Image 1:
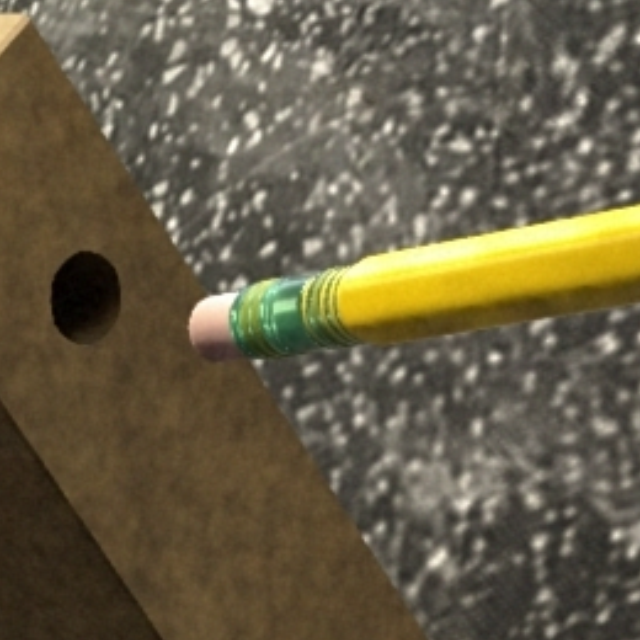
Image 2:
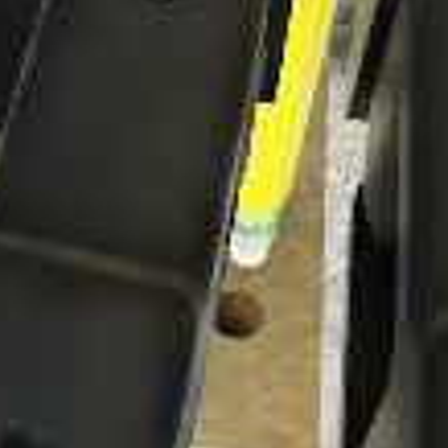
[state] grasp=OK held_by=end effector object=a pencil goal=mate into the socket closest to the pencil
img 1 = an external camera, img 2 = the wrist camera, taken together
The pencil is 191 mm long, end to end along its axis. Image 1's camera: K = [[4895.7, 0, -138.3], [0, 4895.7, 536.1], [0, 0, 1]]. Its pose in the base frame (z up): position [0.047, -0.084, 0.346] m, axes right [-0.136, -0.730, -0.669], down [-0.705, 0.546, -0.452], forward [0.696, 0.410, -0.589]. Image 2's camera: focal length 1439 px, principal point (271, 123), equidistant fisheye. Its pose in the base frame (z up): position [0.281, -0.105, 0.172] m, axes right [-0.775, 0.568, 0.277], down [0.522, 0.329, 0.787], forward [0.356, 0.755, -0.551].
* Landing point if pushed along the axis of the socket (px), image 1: (100, 322)
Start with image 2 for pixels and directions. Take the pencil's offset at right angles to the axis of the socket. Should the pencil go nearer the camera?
Yes
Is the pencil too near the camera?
No
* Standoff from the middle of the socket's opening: 15.7 mm
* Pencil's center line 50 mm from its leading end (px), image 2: (277, 108)
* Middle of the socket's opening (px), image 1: (85, 298)
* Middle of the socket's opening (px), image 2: (236, 314)
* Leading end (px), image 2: (248, 249)
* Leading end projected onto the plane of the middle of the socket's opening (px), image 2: (238, 298)
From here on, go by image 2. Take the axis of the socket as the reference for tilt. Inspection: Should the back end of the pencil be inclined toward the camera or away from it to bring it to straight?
The back end should be inclined 11° away from the camera.
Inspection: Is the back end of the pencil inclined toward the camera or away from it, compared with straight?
The back end is inclined 11° toward the camera.
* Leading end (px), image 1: (212, 330)
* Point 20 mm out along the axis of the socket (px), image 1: (228, 308)
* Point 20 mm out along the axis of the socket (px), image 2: (249, 251)
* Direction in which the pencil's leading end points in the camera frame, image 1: [-0.53, 0.07, 0.85]
